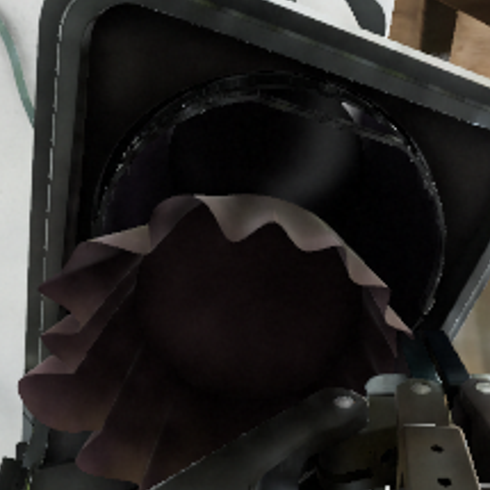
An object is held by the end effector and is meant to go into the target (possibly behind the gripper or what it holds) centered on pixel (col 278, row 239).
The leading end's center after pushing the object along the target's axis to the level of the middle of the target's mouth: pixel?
x=251, y=274
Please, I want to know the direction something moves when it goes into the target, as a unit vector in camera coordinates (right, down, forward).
[-0.14, -0.59, 0.79]
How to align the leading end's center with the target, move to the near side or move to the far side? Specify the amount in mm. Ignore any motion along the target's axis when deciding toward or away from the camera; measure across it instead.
near side, 17.0 mm
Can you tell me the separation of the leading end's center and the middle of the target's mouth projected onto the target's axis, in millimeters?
23.2 mm
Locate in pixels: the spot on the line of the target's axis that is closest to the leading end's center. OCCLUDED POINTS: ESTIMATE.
x=280, y=269
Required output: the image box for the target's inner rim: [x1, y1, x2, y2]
[108, 71, 432, 357]
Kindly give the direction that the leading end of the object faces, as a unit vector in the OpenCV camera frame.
[-0.11, -0.41, 0.91]
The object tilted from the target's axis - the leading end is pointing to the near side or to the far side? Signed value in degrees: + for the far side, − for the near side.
13
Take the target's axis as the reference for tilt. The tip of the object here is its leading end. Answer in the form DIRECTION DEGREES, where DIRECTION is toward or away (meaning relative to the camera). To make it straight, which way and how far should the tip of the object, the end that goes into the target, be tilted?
toward 13
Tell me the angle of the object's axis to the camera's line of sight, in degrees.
24°
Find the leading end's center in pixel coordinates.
x=251, y=305
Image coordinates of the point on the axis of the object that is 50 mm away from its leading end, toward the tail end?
x=243, y=369
